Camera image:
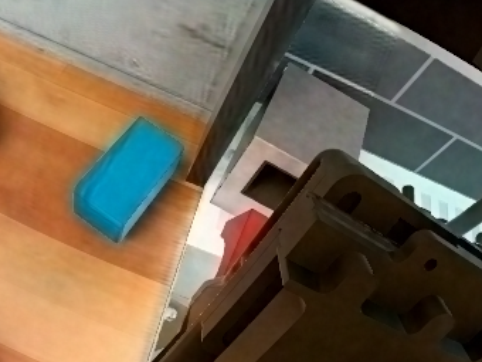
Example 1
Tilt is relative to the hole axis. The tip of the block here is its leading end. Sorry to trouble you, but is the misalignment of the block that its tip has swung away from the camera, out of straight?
No
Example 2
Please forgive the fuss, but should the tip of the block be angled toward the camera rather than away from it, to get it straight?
No
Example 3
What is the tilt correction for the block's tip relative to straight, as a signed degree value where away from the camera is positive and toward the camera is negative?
+9°
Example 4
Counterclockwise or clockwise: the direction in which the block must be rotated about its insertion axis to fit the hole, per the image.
counterclockwise
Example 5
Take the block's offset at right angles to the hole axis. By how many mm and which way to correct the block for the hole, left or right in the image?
1.8 mm right
